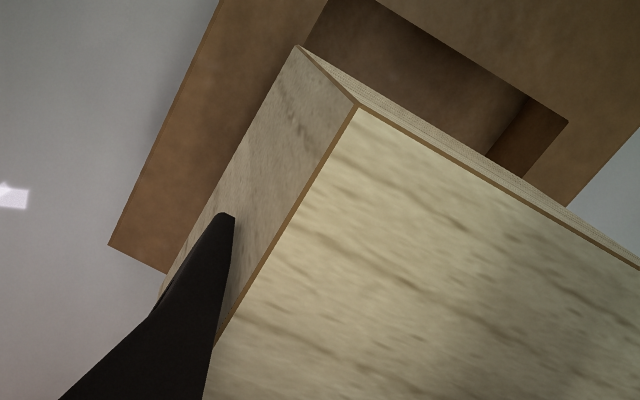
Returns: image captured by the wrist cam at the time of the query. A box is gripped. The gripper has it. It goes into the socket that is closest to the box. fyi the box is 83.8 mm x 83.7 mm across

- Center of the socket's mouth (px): (384,160)
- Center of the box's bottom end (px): (345,234)
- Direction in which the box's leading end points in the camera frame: [-0.14, -0.35, 0.93]
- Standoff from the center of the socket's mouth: 30 mm
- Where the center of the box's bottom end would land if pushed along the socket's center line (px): (349,190)
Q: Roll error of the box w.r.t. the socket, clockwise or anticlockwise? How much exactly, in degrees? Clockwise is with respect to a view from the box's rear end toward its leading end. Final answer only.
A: 1° clockwise
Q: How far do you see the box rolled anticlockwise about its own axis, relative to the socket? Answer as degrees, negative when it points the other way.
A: -1
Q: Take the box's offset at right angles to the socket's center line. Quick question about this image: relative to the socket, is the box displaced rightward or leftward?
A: It's displaced leftward.
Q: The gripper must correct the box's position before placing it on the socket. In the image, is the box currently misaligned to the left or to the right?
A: To the left
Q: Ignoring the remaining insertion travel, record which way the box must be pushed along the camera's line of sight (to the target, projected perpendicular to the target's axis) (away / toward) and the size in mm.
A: Toward, 12 mm
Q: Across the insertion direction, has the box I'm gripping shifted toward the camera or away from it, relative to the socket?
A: It has shifted away from the camera.
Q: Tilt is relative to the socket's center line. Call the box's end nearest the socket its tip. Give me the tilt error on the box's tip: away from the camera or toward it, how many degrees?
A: Away from the camera, 7°
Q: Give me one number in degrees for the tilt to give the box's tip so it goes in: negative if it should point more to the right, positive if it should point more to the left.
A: -13°
